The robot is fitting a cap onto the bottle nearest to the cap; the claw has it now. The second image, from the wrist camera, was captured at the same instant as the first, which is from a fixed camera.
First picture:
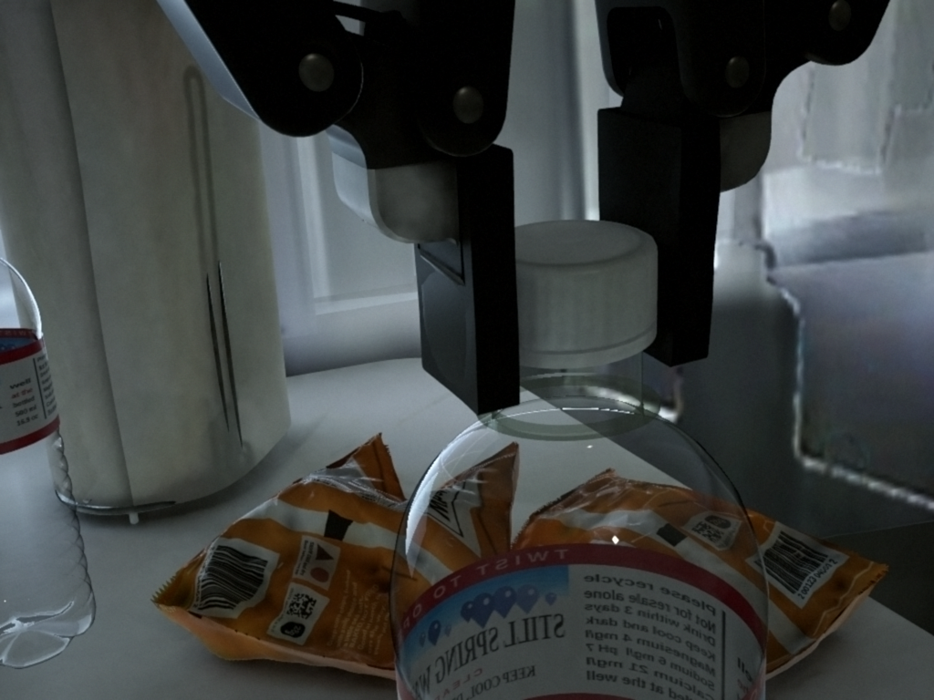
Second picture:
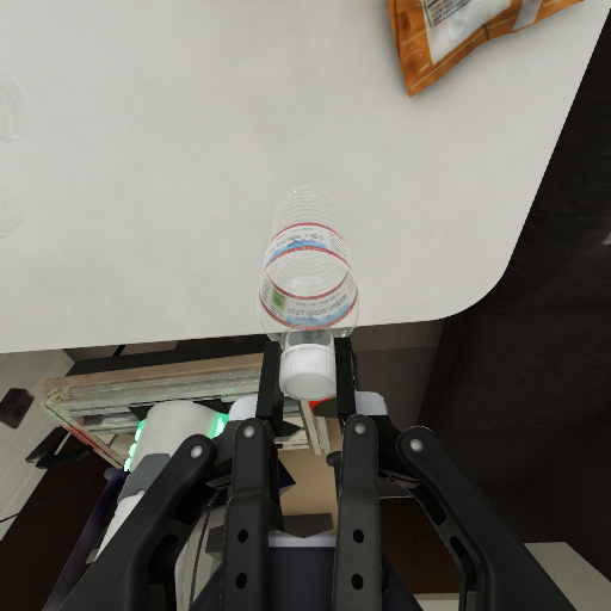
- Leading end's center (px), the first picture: (564, 331)
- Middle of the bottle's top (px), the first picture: (566, 398)
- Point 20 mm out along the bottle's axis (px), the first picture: (562, 277)
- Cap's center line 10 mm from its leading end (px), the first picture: (564, 271)
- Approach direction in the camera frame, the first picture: [0.06, 0.96, 0.28]
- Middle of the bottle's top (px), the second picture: (309, 343)
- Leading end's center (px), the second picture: (309, 360)
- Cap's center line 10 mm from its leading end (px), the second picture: (309, 378)
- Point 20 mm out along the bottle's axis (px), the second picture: (310, 374)
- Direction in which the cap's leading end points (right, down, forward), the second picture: [0.02, -0.72, 0.69]
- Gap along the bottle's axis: 11.3 mm
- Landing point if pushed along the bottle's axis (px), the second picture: (309, 343)
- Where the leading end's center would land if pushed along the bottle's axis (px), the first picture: (567, 399)
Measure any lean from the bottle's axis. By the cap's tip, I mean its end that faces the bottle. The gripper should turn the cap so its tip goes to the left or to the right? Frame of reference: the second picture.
So the tip goes to the left.
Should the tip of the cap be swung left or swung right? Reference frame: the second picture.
It should be swung left.
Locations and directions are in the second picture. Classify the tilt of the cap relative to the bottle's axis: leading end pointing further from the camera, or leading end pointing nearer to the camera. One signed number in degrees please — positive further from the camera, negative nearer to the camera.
-7
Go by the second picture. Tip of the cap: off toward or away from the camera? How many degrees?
Toward, 7°
